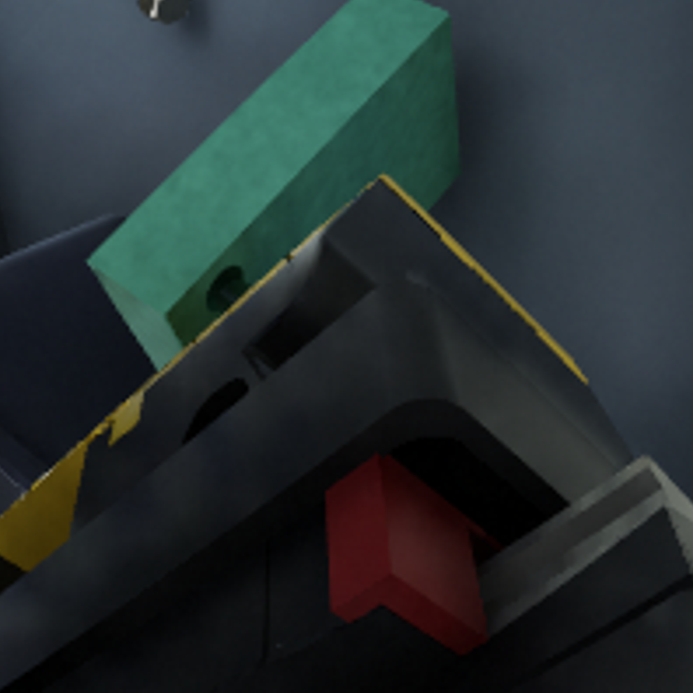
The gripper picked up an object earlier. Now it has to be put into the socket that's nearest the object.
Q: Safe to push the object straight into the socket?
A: No. Swing the object's tail end 10° away from the viewer, pivoting on its leading end. Shift the object 1.8 mm toward the viewer. Then guide it straight in.

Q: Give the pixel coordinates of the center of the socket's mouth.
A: (225, 289)

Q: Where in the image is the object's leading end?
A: (232, 296)

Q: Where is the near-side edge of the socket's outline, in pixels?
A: (213, 281)

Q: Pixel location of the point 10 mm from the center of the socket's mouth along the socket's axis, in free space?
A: (275, 322)

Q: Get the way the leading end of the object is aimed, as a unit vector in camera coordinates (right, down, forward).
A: [-0.63, -0.46, 0.63]

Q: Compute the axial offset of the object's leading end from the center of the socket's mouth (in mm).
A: 0.7 mm

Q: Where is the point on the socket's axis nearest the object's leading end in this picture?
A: (228, 291)

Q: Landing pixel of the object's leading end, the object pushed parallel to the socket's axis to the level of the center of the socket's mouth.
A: (228, 294)
